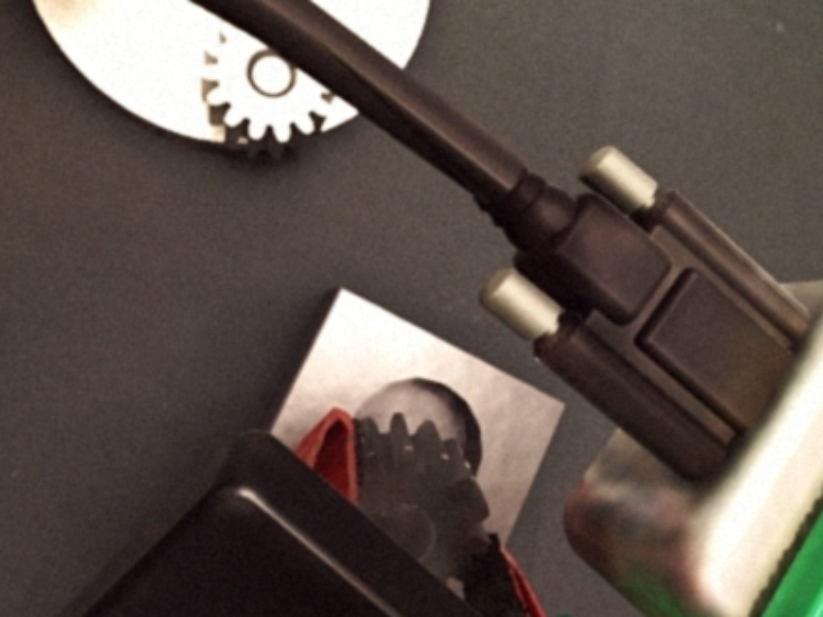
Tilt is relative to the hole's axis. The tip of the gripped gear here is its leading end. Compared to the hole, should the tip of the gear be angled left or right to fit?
Left.

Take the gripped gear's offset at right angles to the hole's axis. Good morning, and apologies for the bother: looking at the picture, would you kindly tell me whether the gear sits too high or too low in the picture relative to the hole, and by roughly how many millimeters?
Too low, by 3.3 mm

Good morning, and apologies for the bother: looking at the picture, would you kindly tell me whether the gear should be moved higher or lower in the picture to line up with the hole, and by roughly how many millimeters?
Higher, by 3.3 mm

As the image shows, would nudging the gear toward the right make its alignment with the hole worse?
No

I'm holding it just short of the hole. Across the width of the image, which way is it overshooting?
To the left.

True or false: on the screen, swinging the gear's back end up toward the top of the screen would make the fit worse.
False
